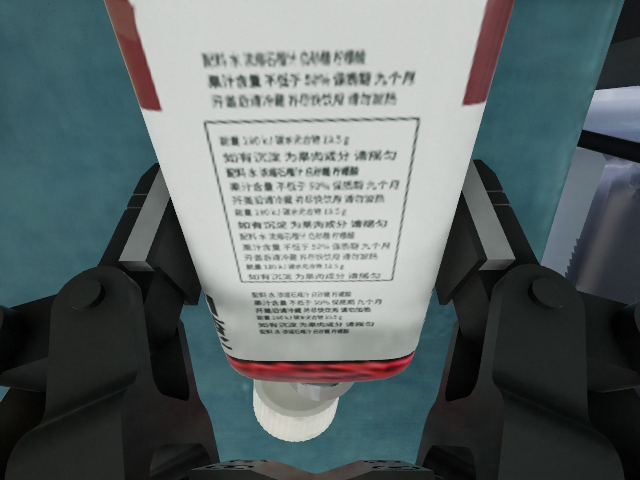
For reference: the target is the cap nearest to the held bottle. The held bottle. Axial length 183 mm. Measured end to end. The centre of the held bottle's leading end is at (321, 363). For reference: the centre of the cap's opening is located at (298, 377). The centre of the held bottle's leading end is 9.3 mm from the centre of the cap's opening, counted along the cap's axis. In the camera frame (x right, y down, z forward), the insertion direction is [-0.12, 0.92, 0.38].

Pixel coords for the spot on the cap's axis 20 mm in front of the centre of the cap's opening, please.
(302, 343)

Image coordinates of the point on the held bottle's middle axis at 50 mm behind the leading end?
(319, 282)

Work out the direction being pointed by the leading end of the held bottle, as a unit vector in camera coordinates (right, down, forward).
[0.02, 0.82, 0.57]

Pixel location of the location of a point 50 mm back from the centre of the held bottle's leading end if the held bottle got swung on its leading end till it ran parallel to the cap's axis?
(337, 266)

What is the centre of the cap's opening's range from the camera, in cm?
15.0 cm

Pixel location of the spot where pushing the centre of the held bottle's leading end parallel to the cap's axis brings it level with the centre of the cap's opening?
(319, 379)

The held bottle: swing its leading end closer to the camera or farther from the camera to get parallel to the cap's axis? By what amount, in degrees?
closer, 13°

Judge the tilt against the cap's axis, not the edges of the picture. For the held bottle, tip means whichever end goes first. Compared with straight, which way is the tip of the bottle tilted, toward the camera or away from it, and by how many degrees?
Away from the camera, 13°

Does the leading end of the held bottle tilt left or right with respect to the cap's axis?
right
